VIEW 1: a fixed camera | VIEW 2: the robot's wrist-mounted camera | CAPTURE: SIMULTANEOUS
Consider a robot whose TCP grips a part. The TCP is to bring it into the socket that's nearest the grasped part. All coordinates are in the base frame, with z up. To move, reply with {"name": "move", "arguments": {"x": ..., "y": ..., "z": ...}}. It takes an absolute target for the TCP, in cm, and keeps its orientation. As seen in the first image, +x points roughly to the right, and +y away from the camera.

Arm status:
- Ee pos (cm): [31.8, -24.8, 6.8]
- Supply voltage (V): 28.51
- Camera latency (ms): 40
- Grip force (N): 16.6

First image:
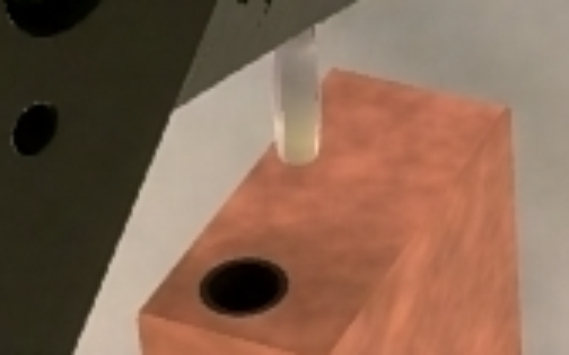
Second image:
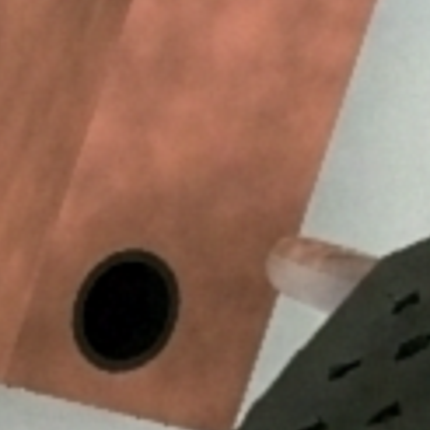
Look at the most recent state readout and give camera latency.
40 ms
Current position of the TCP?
[31.8, -24.8, 6.8]
